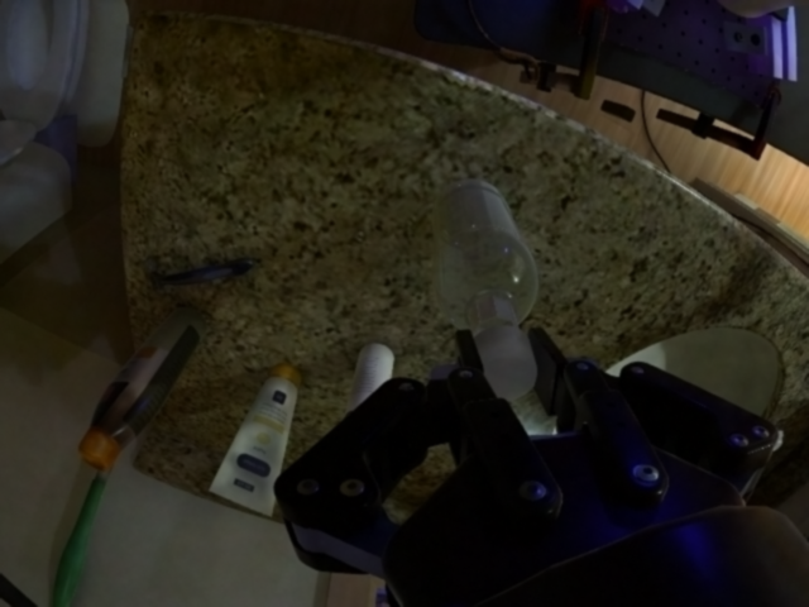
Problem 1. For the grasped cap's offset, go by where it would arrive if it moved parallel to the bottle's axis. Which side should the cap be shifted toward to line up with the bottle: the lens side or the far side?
the far side
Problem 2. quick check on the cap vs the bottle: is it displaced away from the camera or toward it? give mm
toward the camera, 2.0 mm
